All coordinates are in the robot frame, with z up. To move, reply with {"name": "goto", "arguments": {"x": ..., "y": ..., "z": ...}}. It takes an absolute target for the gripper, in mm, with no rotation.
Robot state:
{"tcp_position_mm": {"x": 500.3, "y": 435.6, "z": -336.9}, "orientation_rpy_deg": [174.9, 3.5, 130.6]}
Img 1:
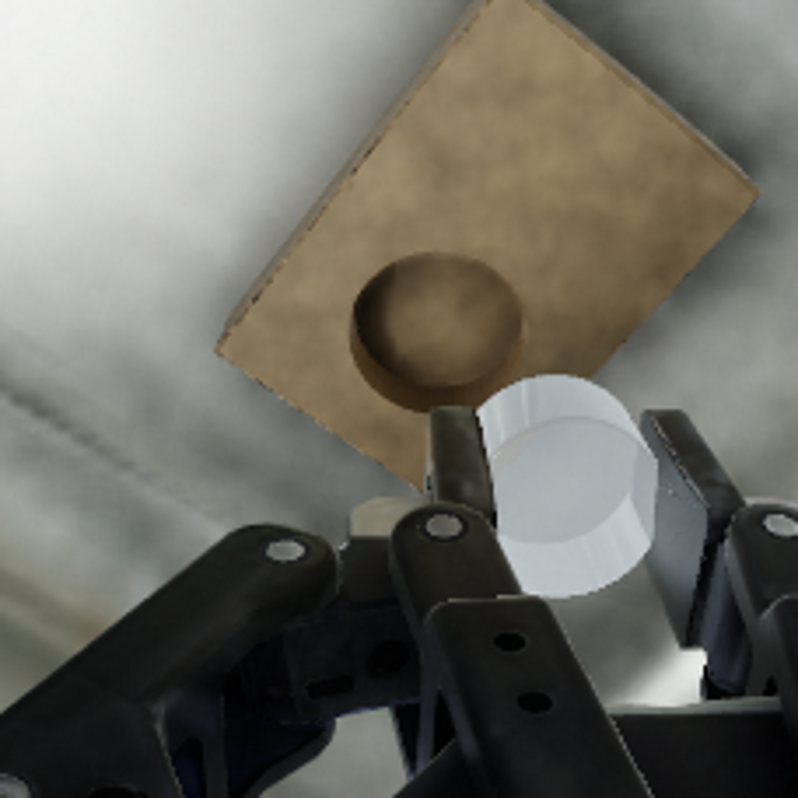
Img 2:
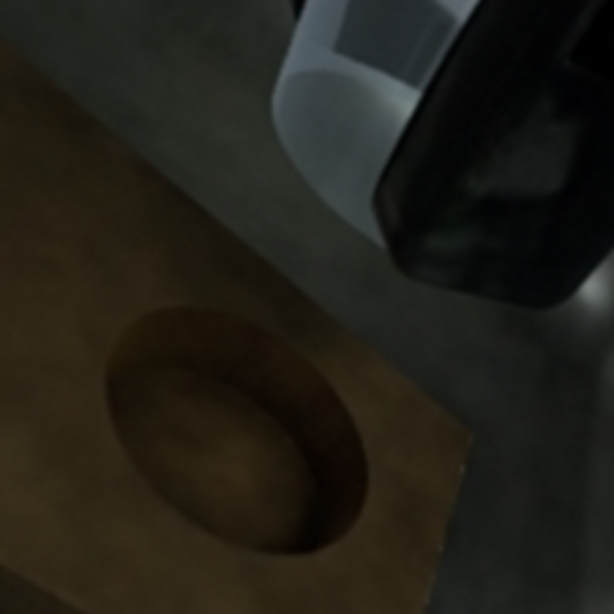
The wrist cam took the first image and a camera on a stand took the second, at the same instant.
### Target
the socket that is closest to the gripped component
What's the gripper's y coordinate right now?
435.6 mm
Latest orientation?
[174.9, 3.5, 130.6]
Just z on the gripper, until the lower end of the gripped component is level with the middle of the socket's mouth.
{"name": "goto", "arguments": {"x": 500.3, "y": 435.6, "z": -358.8}}
